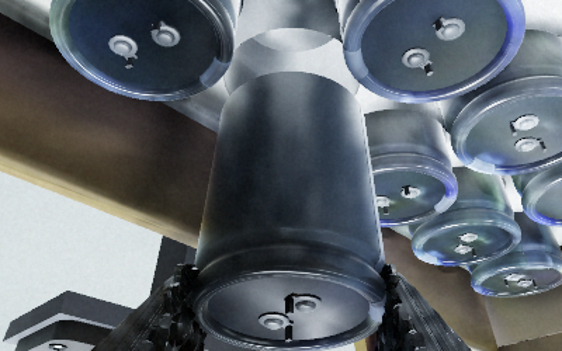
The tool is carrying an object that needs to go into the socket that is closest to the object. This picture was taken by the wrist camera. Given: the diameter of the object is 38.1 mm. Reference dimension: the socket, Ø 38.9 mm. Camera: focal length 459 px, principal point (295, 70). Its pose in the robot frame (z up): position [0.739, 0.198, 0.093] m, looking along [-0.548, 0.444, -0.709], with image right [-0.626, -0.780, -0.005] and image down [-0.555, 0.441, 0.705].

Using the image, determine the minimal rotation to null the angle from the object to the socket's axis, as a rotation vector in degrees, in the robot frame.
[-3, -3, 0]
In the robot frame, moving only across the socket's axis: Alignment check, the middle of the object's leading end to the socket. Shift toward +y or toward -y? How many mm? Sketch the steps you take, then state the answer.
Move to the right ≈ -0.2 mm, along [-0.64, -0.77, 0.00]
Move away from the viewer ≈ -0.4 mm, along [-0.77, 0.64, 0.00]
y: -0.2 × -0.77 + -0.4 × 0.64 = -0.1 mm
Final answer: 0.1 mm -y
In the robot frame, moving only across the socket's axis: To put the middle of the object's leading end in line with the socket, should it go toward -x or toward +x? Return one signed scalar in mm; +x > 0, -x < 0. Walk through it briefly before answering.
Move to the right ≈ -0.2 mm, along [-0.64, -0.77, 0.00]
Move away from the viewer ≈ -0.4 mm, along [-0.77, 0.64, 0.00]
x: -0.2 × -0.64 + -0.4 × -0.77 = 0.4 mm
Final answer: +0.4
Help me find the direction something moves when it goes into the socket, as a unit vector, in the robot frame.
[0.00, 0.00, -1.00]
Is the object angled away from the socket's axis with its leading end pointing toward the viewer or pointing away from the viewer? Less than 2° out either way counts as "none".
Away
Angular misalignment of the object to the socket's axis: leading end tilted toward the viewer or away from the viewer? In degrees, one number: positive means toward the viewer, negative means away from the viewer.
-4
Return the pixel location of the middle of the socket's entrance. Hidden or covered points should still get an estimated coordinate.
(292, 81)
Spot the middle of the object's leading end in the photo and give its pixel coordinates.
(292, 121)
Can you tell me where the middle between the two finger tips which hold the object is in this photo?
(290, 291)
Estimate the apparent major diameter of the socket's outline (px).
135
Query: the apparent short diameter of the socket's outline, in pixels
94
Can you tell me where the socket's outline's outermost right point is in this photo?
(360, 81)
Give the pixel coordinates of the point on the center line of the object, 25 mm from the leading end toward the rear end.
(291, 202)
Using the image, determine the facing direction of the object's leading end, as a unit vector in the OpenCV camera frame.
[0.01, -0.65, 0.76]
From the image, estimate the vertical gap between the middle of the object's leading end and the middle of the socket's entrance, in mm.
14.9
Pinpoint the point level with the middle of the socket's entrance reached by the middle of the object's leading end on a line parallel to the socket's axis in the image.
(292, 81)
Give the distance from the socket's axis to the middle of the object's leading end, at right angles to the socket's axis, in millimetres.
0.4
